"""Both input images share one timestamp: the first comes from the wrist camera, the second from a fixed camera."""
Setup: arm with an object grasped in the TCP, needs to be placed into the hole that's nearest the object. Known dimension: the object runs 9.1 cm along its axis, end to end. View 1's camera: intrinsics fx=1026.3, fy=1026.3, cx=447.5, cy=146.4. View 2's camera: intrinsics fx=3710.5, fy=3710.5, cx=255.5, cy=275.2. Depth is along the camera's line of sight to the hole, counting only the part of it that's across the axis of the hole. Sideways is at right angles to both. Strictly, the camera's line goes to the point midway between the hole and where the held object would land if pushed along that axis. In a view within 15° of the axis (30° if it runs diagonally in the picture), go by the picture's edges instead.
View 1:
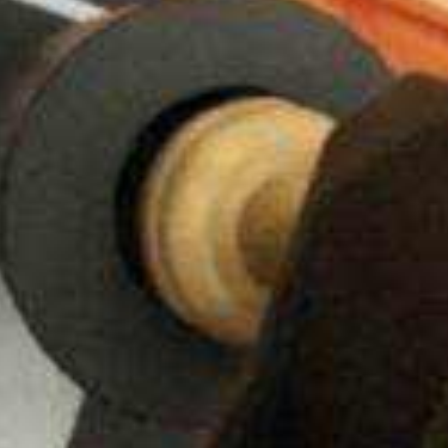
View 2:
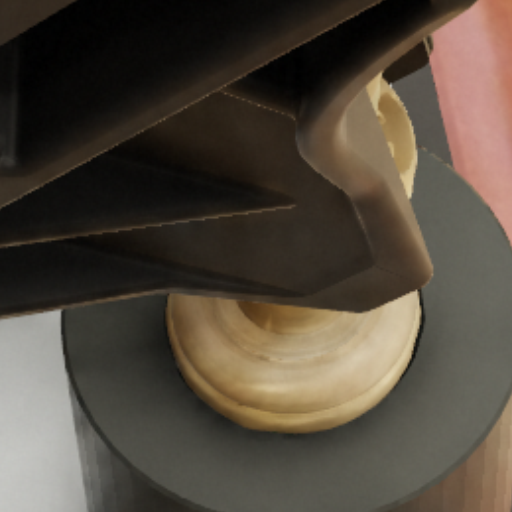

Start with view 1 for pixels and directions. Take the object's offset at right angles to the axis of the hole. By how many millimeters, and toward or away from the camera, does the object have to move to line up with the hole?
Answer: 1.6 mm toward the camera.
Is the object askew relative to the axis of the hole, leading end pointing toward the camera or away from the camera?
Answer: Toward
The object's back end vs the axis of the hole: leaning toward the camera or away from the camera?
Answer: Away
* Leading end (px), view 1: (254,218)
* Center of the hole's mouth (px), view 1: (240,211)
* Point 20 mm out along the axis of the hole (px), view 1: (293,232)
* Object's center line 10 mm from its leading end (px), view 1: (286,230)
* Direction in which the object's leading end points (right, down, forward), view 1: [-0.54, -0.08, 0.84]
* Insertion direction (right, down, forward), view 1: [-0.47, -0.06, 0.88]
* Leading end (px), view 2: (292,319)
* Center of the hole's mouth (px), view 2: (293,312)
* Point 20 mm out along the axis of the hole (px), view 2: (291,233)
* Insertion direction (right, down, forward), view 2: [0.02, 0.46, 0.89]
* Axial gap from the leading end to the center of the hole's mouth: 1.5 mm
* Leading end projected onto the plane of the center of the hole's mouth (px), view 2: (292,324)
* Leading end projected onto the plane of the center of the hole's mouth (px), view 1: (250,217)
